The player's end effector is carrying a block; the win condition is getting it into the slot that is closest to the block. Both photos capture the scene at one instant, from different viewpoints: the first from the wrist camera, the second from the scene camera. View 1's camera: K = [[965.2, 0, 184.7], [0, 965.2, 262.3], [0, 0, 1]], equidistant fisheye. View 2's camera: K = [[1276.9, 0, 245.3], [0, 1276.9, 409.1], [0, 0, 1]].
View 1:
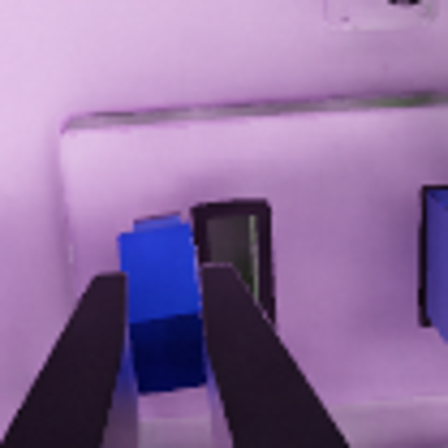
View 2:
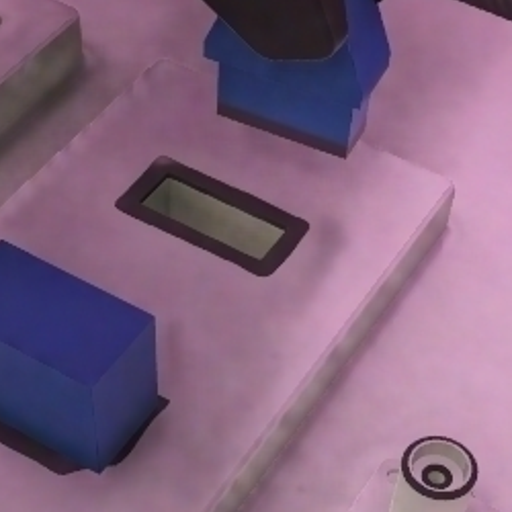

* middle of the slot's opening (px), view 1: (234, 276)
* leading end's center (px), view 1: (168, 275)
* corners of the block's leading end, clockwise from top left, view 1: (133, 218), (179, 210), (201, 329), (157, 337)
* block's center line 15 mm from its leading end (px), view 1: (168, 317)
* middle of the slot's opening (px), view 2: (212, 214)
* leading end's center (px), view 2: (290, 122)
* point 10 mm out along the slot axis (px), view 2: (214, 158)
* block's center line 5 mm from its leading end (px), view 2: (293, 91)
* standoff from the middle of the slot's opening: 11 mm
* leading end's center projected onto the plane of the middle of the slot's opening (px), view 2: (284, 187)
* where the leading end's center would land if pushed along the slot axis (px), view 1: (167, 248)
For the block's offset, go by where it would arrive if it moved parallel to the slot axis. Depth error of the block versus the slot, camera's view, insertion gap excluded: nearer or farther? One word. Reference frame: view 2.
farther
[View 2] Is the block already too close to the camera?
No
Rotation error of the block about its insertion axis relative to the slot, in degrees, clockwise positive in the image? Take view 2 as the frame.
-6
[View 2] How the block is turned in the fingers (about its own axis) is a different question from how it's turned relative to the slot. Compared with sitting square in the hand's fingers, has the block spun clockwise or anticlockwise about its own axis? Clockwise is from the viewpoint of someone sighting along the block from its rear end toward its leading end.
anticlockwise
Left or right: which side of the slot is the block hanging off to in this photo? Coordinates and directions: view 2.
right
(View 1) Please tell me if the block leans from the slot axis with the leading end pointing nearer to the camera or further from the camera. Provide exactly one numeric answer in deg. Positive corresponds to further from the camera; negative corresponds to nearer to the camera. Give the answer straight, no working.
0
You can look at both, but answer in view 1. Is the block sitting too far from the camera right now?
No
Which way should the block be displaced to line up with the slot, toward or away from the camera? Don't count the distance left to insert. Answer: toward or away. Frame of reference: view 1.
away
